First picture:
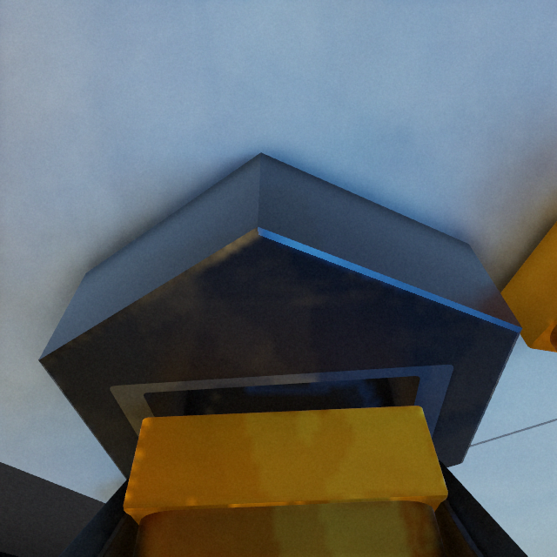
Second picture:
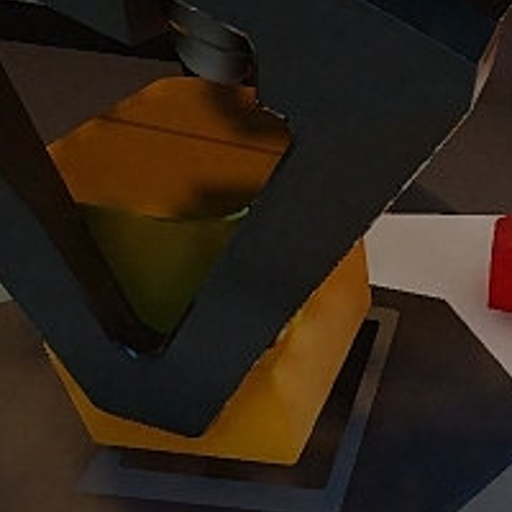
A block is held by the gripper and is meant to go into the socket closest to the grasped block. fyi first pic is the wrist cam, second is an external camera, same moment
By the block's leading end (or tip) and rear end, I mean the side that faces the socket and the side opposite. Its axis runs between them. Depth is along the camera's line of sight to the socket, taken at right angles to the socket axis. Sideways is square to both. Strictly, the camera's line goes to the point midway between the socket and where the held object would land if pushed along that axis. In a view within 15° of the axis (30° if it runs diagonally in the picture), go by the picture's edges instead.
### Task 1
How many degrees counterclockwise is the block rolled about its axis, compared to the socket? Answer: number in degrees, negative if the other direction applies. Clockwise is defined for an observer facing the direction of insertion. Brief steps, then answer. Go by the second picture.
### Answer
Across its leading end, its midline runs from (169, 347) to (340, 371)
Matched to the socket, that would run from (167, 349) to (340, 369)
So it's rolled about 3° clockwise
=> -3
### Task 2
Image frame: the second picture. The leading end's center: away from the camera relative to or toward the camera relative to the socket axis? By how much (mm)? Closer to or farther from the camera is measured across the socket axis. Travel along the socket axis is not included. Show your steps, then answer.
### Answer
The second picture: leading end at (256, 359), socket at (272, 380)
The first picture: leading end at (283, 442), socket at (284, 421)
Let g be the gap along the axis, d the offset away from the second picture's camera, and s the offset to the right in the second picture
s ≈ -2.0 mm
In the second picture it looks 4.1 mm out along the axis: 0.83 g + 0.55 d = 4.1
In the first picture it looks -0.3 mm across the axis (right is positive): -0.92 d - 0.38 s = -0.3
Solving: g = 4.2 mm, d = 1.2 mm
=> away, 1.2 mm
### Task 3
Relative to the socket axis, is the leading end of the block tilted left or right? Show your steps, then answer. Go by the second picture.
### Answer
Leading end at (256, 359)
30 mm back along its center line: (214, 201)
If it were straight, that would be at (225, 202)
The difference has a component of 11.7 px left
At about 7.08 px/mm, that's 11.7 / 7.08 = 1.7 mm
Its rear end leans asin(1.7 / 30) = 3° that way, so its leading end points right
=> right
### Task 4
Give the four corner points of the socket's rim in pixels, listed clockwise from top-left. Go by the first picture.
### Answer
(142, 393), (420, 375), (404, 446), (176, 458)
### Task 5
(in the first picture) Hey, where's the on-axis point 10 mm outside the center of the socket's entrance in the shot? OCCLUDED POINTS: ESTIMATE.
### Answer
(285, 461)
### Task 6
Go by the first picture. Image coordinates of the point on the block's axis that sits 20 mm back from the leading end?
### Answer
(287, 534)
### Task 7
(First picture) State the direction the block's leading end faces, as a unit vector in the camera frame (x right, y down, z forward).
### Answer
[-0.03, -0.69, 0.73]
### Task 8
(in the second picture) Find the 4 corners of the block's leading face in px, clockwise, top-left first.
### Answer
(226, 276), (373, 300), (295, 466), (91, 444)
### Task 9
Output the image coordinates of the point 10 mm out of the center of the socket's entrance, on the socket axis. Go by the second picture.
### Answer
(264, 336)
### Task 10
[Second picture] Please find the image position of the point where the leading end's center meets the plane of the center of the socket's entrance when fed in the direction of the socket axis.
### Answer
(260, 377)
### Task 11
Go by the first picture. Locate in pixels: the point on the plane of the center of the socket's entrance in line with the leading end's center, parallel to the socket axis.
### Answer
(283, 426)
